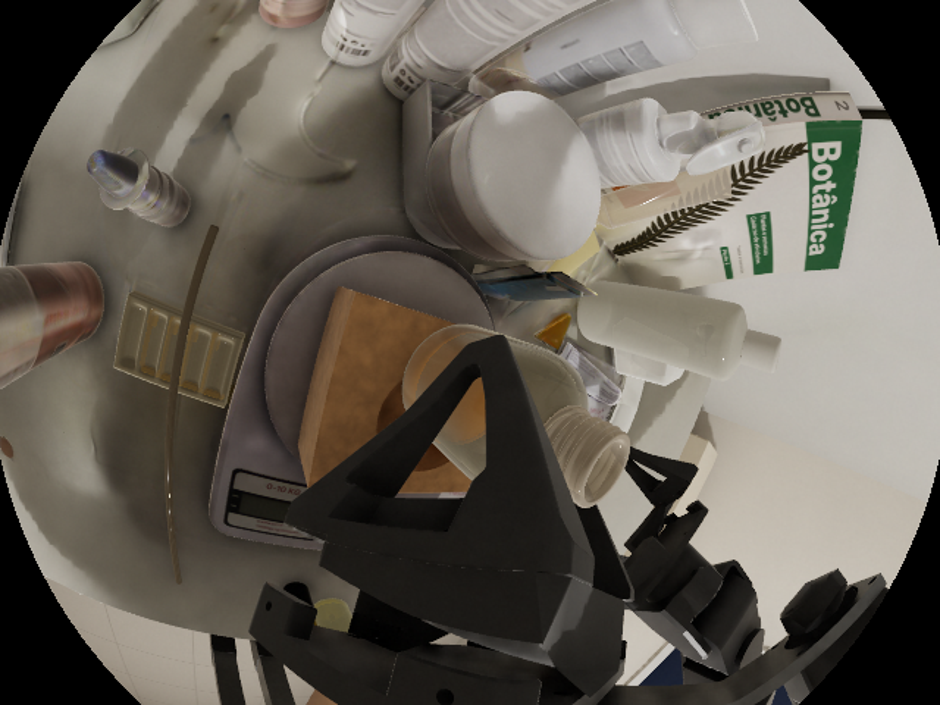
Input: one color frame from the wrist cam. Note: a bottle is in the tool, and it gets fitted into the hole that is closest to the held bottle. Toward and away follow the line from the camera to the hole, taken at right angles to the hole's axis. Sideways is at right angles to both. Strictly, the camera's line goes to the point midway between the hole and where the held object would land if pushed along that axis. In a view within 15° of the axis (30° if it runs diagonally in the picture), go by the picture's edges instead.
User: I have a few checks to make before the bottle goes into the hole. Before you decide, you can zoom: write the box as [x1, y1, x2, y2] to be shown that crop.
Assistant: [330, 190, 710, 570]
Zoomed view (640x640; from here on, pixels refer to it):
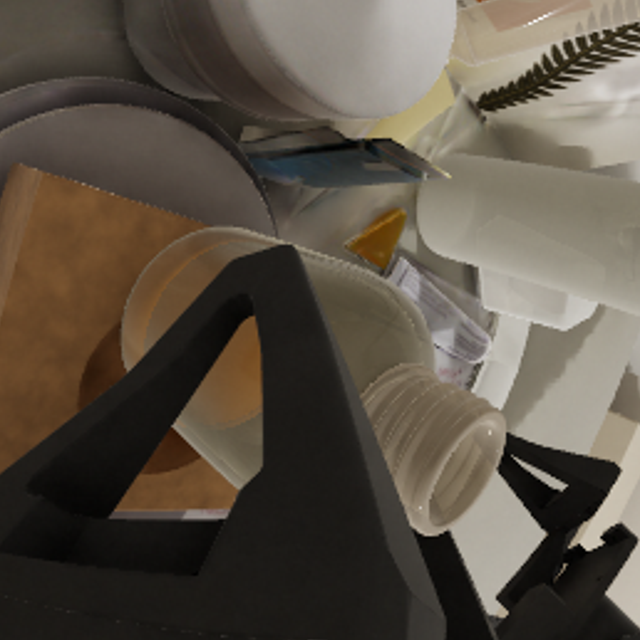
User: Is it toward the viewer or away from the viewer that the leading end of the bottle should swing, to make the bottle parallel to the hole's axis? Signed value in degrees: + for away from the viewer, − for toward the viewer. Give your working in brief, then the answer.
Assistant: If it were straight, the bottle would be seen about 36° from end-on
It's seen about 37° from end-on
Its rear end leans 37 - 36 = 1° away from the viewer, so its leading end points toward the viewer
=> 1
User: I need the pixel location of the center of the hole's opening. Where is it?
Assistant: (171, 390)
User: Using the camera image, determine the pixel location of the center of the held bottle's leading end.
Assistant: (208, 321)
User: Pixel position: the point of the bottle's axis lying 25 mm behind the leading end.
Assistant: (260, 353)
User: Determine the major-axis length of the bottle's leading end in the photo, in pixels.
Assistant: 190 px
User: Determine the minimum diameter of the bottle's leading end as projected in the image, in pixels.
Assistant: 153 px
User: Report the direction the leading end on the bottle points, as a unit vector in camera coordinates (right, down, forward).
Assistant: [-0.55, -0.25, 0.80]
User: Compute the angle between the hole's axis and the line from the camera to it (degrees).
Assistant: 37°
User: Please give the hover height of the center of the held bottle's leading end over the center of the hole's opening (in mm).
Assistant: 2.6 mm
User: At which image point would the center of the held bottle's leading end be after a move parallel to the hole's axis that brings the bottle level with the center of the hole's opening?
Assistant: (203, 318)
